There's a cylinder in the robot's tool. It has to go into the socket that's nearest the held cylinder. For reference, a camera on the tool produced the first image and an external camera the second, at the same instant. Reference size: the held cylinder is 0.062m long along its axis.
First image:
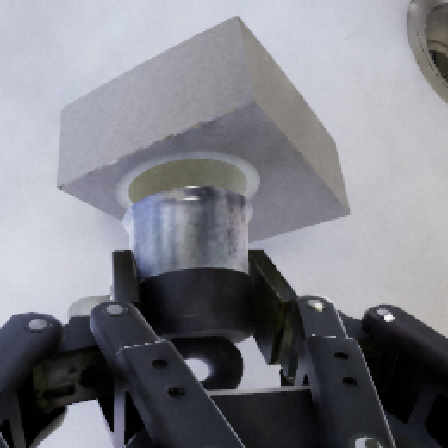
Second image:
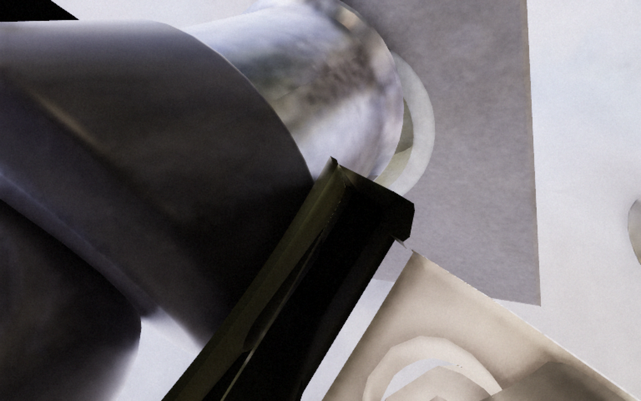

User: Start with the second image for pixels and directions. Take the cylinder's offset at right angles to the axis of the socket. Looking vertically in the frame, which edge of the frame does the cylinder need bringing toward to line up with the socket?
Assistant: The bottom edge
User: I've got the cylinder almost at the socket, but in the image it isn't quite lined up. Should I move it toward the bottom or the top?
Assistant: bottom
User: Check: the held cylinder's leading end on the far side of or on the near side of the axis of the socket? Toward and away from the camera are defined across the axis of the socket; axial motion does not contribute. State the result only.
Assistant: near side
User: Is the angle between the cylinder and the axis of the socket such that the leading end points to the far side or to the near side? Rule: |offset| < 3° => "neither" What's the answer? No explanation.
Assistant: neither
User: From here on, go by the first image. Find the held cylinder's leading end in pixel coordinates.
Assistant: [187, 217]
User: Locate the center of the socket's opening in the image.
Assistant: [187, 190]
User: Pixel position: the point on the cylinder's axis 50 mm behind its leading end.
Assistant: [196, 369]
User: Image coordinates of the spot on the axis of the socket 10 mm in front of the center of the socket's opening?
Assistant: [189, 214]
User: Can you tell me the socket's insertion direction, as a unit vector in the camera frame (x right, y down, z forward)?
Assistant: [-0.01, -0.96, 0.29]
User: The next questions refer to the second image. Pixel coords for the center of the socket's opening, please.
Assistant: [333, 137]
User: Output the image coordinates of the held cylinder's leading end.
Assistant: [298, 116]
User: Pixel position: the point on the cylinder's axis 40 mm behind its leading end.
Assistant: [91, 247]
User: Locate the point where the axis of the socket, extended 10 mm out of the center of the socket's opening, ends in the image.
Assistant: [315, 153]
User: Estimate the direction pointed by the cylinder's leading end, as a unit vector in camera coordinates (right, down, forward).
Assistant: [0.50, -0.56, 0.66]
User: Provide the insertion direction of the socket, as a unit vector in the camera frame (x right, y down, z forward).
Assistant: [0.50, -0.56, 0.66]
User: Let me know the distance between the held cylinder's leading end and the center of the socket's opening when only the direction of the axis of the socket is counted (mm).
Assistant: 17.6 mm
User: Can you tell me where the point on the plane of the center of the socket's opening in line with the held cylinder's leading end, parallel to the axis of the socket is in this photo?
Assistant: [337, 91]
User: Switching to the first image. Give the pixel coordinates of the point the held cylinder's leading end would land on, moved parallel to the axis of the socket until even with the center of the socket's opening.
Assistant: [184, 171]
